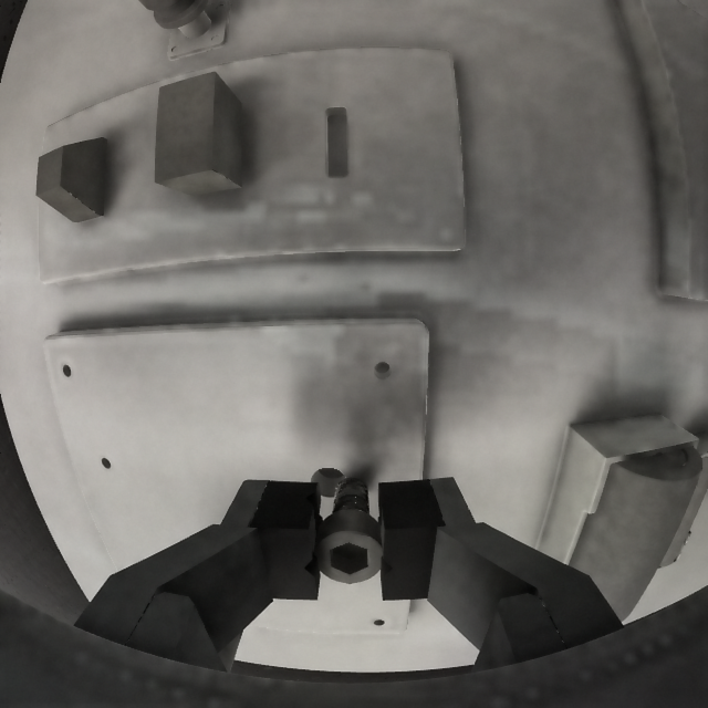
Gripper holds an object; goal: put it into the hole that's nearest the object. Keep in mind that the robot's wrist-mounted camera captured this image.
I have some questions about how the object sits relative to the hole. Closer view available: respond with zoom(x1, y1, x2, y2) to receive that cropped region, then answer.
zoom(250, 410, 430, 590)
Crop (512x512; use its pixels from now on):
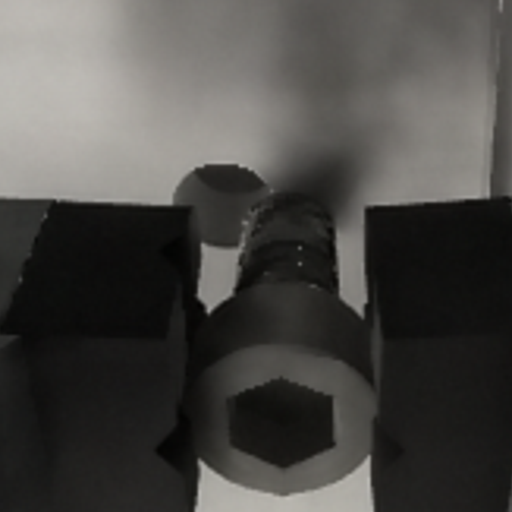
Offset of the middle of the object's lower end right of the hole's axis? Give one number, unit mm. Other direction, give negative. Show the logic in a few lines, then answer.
Leading end at (288, 230), hole at (224, 207)
Gap along the axis ≈ 0.8 mm
Pushed straight in, it lands at (289, 225)
Its miss has a component of 66.3 px right
Scale that way ≈ 11.36 px/mm
Offset = 66.3 / 11.36 = 5.8 mm
Answer: 5.8
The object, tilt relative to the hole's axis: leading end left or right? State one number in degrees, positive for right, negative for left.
0
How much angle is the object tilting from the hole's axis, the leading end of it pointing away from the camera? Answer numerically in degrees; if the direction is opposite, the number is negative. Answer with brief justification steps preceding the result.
If it were straight, the object would be seen about 35° from end-on
It's seen about 27° from end-on
Its tail end leans 35 - 27 = 8° toward the camera, so its leading end points away from the camera
Answer: 8
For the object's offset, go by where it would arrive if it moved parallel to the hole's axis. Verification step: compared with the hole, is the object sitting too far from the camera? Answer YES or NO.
YES
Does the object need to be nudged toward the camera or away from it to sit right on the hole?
Toward it
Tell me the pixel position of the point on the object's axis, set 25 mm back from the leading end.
(282, 395)
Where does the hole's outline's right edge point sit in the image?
(275, 213)
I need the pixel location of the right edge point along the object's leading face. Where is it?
(335, 235)
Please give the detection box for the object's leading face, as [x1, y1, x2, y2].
[241, 188, 336, 271]
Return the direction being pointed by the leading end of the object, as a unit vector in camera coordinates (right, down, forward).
[0.01, -0.09, 1.00]
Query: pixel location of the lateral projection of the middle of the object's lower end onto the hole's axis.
(223, 212)
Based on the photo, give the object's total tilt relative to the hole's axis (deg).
9°
